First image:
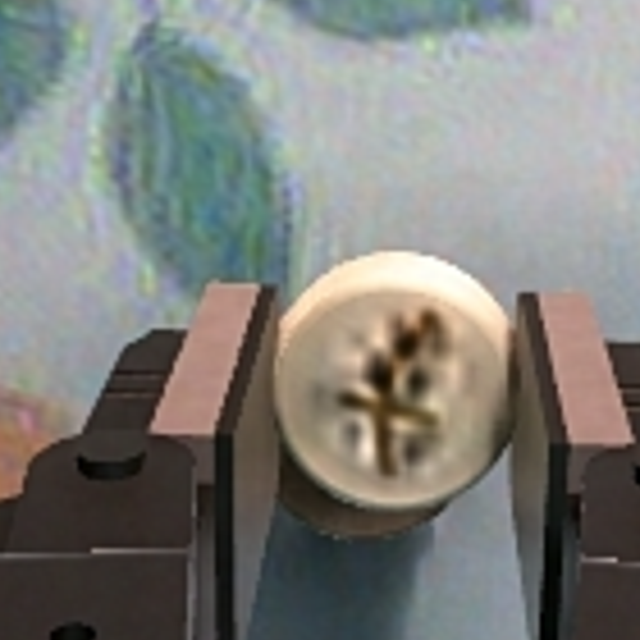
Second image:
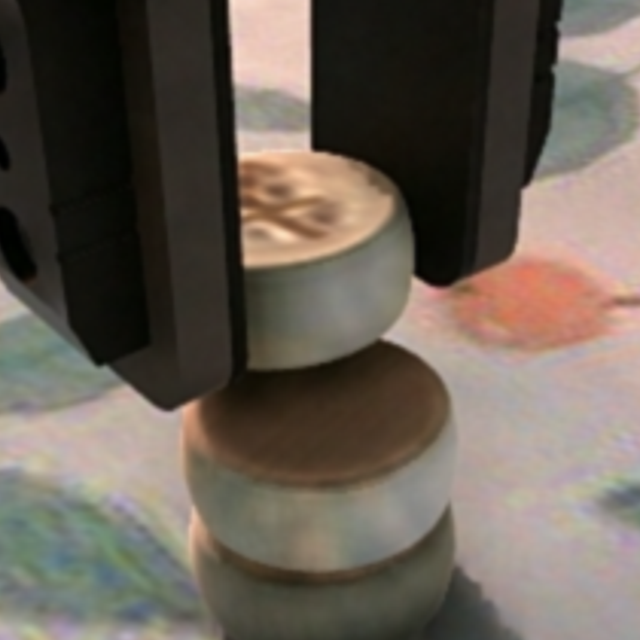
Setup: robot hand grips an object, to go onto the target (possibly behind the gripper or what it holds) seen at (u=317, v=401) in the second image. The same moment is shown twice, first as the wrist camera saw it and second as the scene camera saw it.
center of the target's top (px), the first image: (361, 442)
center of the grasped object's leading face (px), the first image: (397, 364)
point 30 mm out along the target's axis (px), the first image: (340, 590)
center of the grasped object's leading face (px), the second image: (279, 305)
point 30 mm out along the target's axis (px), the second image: (304, 84)
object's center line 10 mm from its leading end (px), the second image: (269, 205)
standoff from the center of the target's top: 3 mm
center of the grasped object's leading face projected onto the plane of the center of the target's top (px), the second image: (281, 334)
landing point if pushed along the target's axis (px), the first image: (398, 352)

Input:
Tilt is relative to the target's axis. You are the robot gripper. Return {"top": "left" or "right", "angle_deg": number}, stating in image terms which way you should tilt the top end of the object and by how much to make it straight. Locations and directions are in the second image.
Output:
{"top": "right", "angle_deg": 2}

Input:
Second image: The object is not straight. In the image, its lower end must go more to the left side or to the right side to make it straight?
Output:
left

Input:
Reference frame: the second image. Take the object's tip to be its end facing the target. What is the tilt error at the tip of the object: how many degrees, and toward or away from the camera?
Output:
4° toward the camera

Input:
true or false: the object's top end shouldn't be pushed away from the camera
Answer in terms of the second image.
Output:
true

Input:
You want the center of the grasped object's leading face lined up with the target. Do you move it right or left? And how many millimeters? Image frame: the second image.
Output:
3 mm right

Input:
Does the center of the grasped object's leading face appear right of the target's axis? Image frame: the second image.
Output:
no

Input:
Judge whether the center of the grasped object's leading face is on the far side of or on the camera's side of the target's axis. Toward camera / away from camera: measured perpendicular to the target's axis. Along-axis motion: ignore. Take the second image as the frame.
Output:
far side

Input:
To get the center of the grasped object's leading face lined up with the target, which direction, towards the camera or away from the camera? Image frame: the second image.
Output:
towards

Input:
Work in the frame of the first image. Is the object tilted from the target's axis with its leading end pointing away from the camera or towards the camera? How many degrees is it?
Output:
4° away

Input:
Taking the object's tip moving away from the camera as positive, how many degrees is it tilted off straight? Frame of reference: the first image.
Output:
4°
